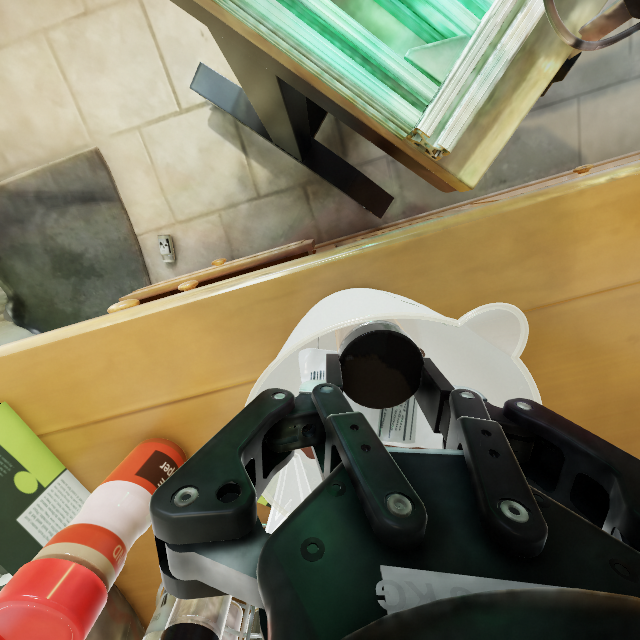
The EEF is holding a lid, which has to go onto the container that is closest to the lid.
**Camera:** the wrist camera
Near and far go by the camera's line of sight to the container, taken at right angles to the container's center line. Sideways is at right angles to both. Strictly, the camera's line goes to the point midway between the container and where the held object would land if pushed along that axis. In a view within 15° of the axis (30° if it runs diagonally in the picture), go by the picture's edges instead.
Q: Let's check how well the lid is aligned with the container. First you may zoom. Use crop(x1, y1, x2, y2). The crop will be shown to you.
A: crop(290, 280, 450, 440)
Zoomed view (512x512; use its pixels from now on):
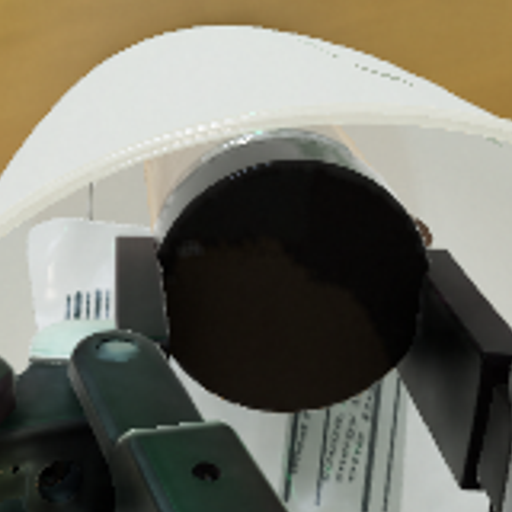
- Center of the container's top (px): [276, 248]
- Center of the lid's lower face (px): [278, 261]
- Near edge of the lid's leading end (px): [233, 146]
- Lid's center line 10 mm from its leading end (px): [288, 287]
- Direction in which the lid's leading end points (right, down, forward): [0.02, -0.28, 0.96]
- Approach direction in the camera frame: [0.01, -0.30, 0.95]
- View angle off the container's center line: 26°
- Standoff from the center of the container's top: 4 mm
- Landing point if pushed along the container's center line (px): [274, 251]
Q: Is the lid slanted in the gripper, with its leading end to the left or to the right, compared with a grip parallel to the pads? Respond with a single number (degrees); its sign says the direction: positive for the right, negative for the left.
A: 0
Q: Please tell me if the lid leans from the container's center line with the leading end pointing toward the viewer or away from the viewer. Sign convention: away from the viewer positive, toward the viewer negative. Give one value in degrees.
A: 1
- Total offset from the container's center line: 1 mm
